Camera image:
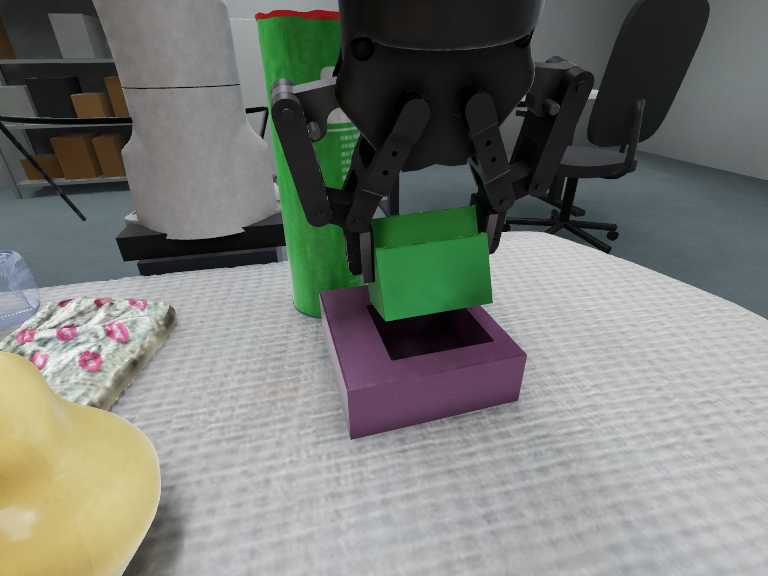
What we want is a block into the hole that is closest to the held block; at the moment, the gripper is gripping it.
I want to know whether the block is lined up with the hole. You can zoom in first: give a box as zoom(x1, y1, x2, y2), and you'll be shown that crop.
zoom(330, 170, 580, 420)
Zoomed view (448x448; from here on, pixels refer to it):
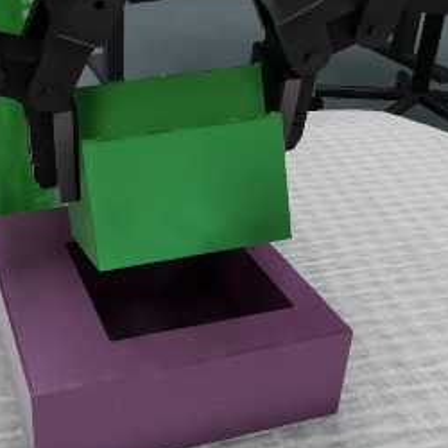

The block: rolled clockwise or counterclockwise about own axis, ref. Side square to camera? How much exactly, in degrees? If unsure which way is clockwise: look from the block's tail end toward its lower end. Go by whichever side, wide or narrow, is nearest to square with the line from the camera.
counterclockwise, 14°

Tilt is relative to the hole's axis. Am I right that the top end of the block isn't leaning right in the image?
Yes

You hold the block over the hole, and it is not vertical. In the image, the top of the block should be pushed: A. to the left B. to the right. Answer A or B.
B

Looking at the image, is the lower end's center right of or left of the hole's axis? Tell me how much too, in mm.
left, 1 mm

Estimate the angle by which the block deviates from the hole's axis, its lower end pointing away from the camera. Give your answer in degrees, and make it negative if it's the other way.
-18

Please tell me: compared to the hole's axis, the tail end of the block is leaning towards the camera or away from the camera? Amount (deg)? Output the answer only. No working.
away, 18°
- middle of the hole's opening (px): (171, 272)
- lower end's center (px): (171, 236)
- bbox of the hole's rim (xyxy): [64, 219, 295, 341]
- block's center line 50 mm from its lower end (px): (154, 88)
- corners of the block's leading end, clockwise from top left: (71, 235), (227, 210), (292, 238), (98, 271)
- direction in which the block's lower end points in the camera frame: [0.13, 0.98, 0.17]
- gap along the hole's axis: 14 mm
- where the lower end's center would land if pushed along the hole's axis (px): (169, 272)
